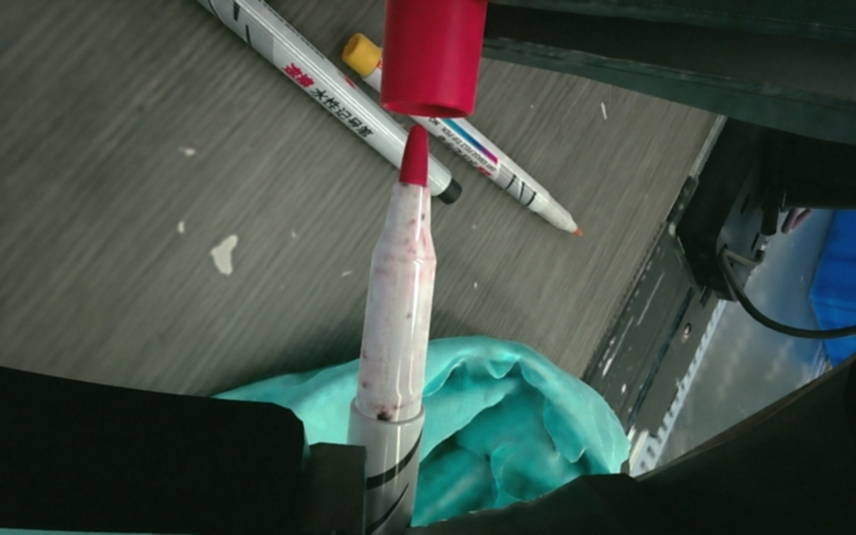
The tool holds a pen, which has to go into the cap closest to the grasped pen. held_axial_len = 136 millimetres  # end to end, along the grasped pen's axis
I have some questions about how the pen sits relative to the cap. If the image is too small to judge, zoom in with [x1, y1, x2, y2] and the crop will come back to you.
[250, 30, 600, 380]
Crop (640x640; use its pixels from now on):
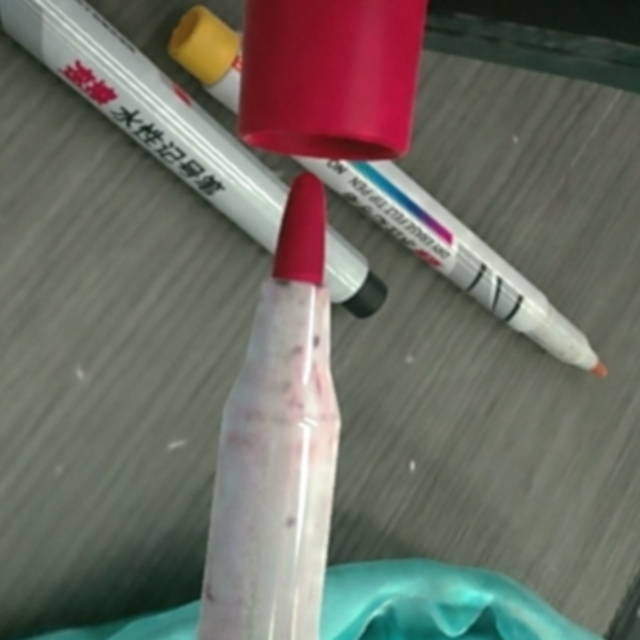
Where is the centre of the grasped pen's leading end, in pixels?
(309, 172)
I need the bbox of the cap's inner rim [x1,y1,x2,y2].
[249, 133, 393, 160]
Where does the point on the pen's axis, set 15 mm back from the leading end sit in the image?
(284, 398)
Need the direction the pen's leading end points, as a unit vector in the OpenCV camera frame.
[0.12, -0.98, -0.17]
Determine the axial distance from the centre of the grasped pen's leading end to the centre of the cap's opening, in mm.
1.4
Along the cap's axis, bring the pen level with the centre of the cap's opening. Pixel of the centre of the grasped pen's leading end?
(311, 150)
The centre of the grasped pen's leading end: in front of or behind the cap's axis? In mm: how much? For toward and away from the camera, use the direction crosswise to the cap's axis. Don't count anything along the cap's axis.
1.9 mm behind
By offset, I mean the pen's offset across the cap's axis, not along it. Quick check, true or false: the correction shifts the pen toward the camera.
True
